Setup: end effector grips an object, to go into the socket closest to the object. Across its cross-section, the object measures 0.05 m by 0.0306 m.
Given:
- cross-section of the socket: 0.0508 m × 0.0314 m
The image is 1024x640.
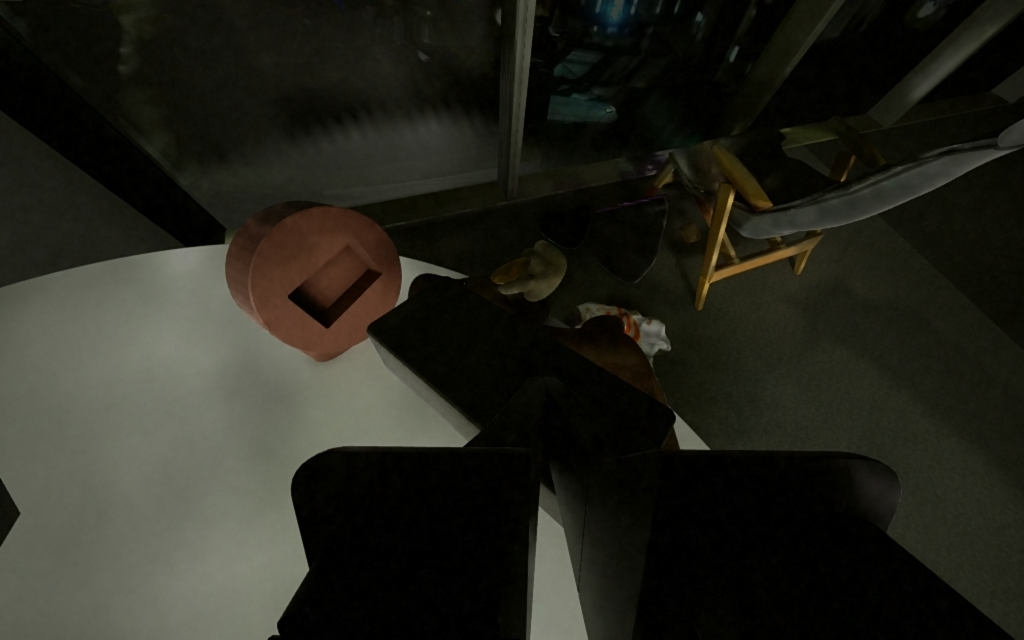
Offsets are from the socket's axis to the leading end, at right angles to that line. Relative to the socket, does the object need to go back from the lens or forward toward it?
Forward toward the lens, 5.2 mm.
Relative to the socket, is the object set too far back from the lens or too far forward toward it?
Too far back from the lens, 5.2 mm.
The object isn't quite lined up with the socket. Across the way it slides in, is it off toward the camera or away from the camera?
away
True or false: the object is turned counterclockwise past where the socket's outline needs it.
False
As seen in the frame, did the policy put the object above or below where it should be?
Below
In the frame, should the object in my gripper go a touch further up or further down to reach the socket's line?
up
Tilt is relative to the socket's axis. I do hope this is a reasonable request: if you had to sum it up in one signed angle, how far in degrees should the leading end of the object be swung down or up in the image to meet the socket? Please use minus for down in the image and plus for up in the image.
-10°
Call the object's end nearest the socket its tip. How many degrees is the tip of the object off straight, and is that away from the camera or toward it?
5°, toward the camera
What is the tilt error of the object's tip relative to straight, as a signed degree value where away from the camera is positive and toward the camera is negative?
-5°
